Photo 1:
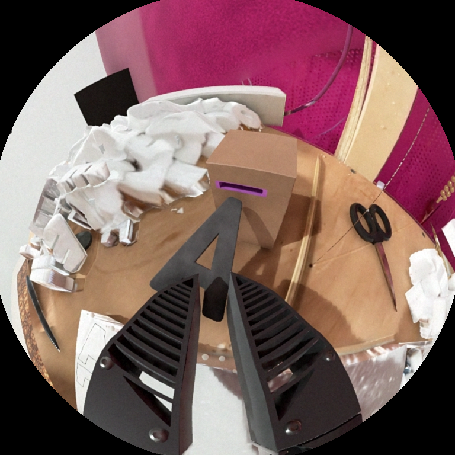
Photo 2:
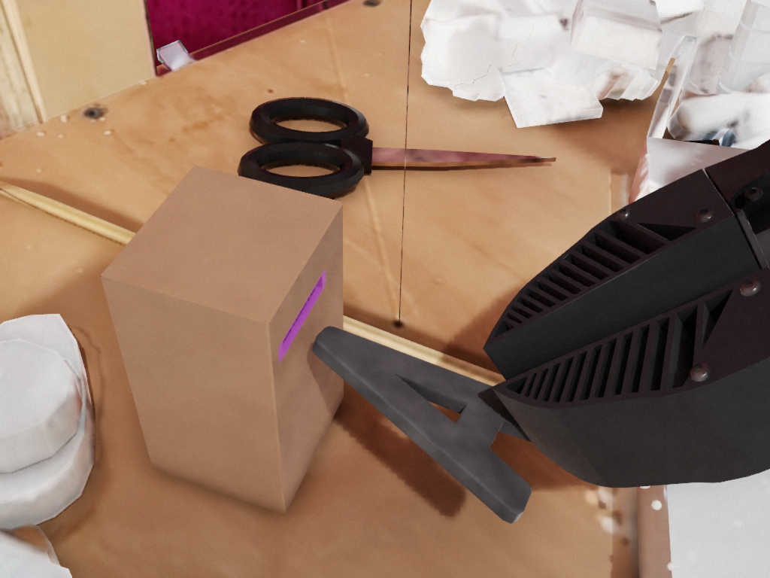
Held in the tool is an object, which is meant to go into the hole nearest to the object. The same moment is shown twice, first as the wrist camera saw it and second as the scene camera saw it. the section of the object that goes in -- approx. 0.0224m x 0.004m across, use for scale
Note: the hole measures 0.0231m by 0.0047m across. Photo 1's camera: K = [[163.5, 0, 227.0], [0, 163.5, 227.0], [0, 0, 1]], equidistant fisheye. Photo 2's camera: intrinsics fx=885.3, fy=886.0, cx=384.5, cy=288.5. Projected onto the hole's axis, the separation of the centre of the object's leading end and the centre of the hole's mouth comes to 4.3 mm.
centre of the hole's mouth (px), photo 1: [240, 188]
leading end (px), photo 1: [235, 199]
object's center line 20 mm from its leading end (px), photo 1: [218, 233]
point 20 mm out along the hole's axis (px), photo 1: [228, 219]
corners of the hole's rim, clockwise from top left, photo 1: [218, 181], [263, 189], [262, 195], [219, 187]
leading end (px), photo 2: [318, 336]
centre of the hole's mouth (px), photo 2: [303, 314]
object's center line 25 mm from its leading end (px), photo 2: [411, 391]
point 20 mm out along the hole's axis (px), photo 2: [384, 337]
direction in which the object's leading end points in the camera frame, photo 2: [-0.86, -0.49, 0.17]
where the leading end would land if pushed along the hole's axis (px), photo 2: [301, 331]
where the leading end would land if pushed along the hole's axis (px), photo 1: [238, 194]

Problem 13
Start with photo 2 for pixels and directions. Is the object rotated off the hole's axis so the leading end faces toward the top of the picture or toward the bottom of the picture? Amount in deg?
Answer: 14° up

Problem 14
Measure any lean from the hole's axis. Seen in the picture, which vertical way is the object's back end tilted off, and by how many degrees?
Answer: Down, 14°

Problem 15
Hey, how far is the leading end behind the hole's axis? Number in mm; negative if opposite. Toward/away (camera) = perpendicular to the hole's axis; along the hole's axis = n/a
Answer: 3

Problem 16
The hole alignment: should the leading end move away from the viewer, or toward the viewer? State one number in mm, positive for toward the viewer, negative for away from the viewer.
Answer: 3

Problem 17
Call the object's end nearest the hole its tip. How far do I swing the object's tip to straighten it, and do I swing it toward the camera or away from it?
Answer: 4°, away from the camera

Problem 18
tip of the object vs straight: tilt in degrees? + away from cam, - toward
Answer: -4°

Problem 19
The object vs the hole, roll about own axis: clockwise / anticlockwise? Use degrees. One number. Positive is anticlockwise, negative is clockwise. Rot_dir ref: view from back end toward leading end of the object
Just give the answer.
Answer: -15

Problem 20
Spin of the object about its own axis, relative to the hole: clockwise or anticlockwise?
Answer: clockwise
